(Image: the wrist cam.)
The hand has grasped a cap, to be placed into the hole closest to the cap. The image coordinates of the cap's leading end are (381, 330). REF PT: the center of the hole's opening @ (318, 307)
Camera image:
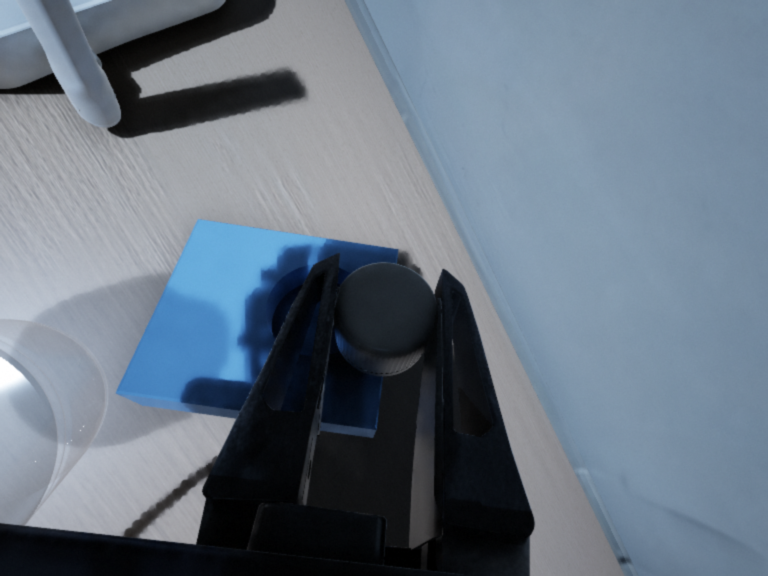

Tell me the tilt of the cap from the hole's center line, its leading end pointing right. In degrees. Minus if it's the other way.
1
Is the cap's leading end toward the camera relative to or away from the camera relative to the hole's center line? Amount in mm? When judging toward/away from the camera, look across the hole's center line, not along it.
Toward, 9.1 mm
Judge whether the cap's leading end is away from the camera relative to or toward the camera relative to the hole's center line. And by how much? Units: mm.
Toward, 9.1 mm
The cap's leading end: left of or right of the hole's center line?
Right
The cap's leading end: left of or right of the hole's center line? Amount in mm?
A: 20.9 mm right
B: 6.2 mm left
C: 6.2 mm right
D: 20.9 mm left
A
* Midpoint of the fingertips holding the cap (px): (389, 275)
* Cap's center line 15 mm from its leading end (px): (385, 311)
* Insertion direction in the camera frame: [-0.09, 0.49, 0.87]
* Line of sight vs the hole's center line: 27 degrees
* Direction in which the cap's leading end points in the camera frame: [-0.08, 0.48, 0.88]
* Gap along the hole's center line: 2.2 mm
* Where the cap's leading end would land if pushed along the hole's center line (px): (381, 333)
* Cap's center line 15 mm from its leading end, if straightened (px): (386, 310)
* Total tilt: 1 degree
